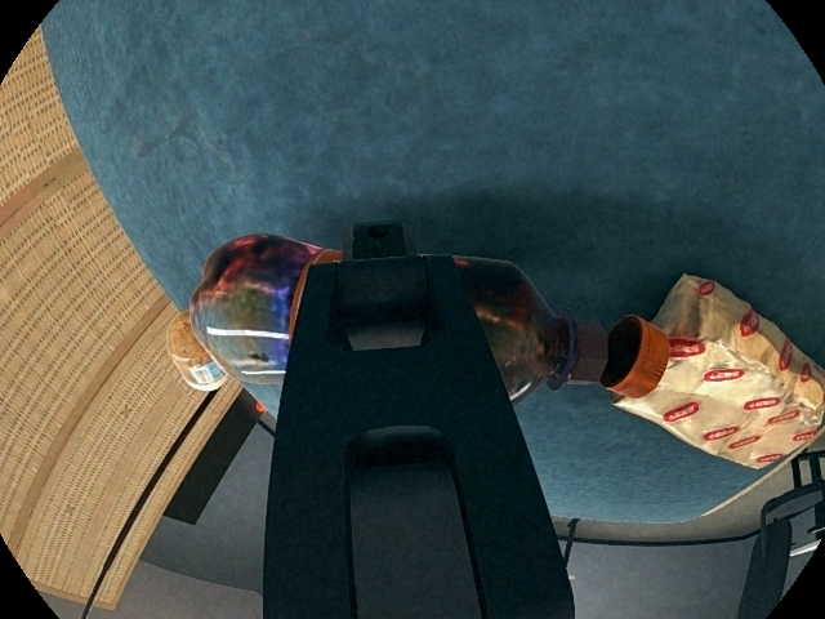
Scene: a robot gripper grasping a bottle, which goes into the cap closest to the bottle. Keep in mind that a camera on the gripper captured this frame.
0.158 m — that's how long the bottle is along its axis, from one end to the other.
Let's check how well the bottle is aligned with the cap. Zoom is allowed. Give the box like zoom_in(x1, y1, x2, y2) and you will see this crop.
zoom_in(480, 230, 710, 460)
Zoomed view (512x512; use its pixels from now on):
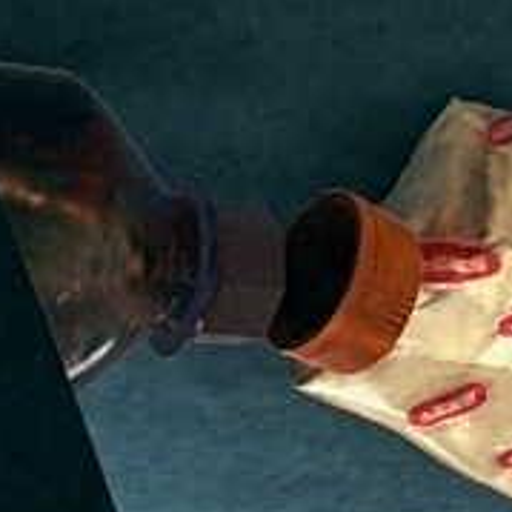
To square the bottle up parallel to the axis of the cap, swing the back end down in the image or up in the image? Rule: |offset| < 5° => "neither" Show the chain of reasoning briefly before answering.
Leading end at (252, 275)
30 mm back along its center line: (97, 257)
If it were straight, that would be at (108, 212)
The difference has a component of 45.7 px down in the image
At about 5.93 px/mm, that's 45.7 / 5.93 = 7.7 mm
Its back end leans asin(7.7 / 30) = 15° that way, so its leading end points up in the image
So: up
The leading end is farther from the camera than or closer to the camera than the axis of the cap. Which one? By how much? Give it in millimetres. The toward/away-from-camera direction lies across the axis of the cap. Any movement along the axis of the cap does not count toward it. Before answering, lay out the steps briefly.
Leading end at (252, 275), cap at (308, 268)
Gap along the axis ≈ 8.4 mm
Pushed straight in, it lands at (288, 291)
Its miss has a component of 9.7 px farther from the camera
Scale that way ≈ 2.64 px/mm
Offset = 9.7 / 2.64 = 3.7 mm
So: farther, 3.7 mm
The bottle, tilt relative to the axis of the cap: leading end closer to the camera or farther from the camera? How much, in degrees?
farther, 3°
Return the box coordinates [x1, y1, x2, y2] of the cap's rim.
[266, 198, 355, 341]
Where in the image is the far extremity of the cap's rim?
(277, 256)
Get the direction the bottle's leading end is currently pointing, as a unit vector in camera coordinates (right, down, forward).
[0.99, 0.13, -0.09]
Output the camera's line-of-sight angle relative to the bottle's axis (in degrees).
62°
